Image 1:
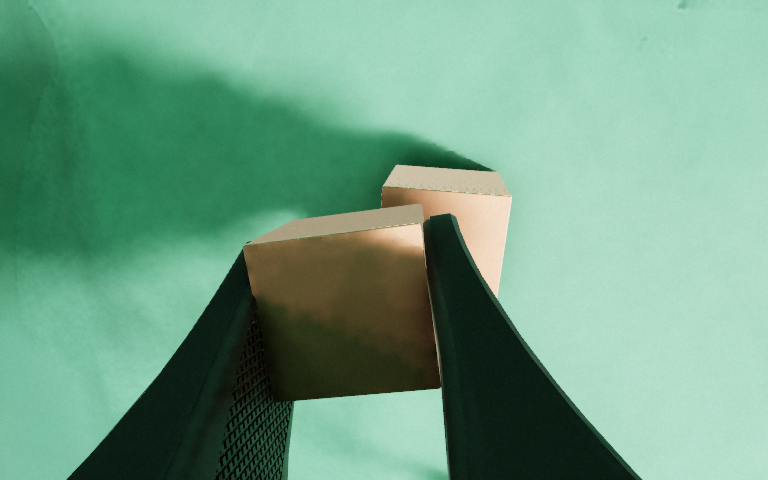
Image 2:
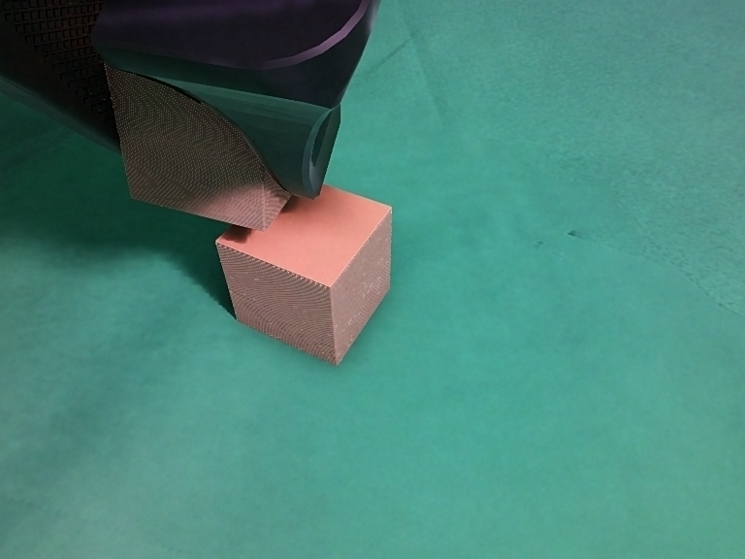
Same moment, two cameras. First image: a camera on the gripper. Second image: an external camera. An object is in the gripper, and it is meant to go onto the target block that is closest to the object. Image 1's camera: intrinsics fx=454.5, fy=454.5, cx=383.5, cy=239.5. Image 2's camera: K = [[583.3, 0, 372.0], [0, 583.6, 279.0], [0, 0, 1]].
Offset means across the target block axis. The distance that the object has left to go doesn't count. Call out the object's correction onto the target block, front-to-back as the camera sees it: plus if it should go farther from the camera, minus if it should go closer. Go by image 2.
-7.9 mm
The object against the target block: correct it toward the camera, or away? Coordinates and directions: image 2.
toward the camera
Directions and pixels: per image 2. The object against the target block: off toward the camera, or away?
away
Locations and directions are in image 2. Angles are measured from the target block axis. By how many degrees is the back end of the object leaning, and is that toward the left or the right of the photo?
7.2°, toward the right.
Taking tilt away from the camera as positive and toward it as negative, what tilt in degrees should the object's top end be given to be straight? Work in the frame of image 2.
-5.3°
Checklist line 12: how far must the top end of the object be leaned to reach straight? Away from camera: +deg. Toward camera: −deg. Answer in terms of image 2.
-5.3°
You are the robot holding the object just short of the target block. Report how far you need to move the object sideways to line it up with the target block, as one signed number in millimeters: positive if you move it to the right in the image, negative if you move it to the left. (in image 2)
+15.8 mm
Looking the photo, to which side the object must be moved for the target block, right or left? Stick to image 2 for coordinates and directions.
Right
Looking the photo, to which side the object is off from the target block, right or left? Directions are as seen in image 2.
Left
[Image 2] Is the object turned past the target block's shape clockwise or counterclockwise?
counterclockwise
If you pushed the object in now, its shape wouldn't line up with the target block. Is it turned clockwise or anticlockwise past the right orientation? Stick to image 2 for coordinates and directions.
It's turned anticlockwise past it.
